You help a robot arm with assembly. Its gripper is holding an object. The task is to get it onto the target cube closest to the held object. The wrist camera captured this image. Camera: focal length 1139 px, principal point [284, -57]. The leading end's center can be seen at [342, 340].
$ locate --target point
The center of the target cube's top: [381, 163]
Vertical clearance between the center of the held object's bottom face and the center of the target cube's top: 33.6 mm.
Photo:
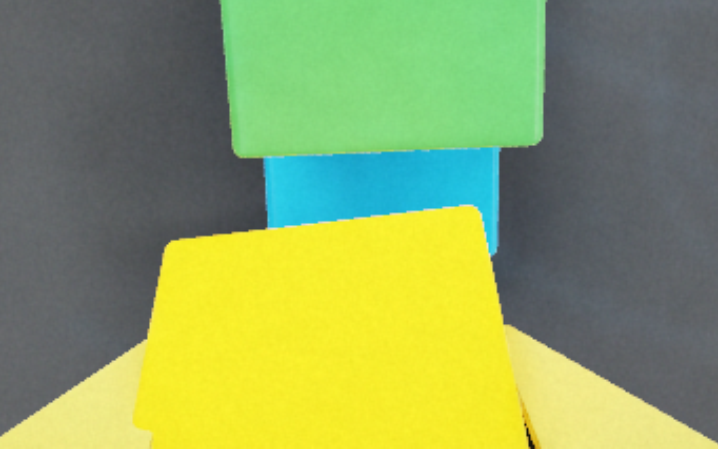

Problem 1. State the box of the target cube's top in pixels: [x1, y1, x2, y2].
[256, 51, 504, 267]
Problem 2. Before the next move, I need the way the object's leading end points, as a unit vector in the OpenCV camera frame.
[0.03, -0.40, 0.92]
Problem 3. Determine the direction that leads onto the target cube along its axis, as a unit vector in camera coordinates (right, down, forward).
[0.01, -0.35, 0.94]
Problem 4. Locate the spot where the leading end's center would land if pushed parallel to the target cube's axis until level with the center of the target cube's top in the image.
[333, 161]
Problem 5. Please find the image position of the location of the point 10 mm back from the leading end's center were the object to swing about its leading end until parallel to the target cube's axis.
[346, 414]
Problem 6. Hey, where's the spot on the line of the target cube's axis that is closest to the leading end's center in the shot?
[404, 343]
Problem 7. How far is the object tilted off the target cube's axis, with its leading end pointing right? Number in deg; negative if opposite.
1
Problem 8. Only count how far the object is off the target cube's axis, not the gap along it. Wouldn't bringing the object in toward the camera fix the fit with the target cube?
No
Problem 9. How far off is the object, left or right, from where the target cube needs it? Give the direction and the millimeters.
6.0 mm left
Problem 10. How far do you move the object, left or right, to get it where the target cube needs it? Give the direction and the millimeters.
6.0 mm right
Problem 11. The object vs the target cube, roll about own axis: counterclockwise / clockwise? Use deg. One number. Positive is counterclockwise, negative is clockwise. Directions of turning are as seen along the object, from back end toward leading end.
7
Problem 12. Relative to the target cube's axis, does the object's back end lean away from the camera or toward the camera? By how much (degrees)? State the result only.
3° away
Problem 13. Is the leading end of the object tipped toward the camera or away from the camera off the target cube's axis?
Toward
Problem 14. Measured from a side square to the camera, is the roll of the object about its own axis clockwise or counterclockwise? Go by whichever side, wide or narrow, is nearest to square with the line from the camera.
Counterclockwise
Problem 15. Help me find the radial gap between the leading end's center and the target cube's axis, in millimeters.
6.1
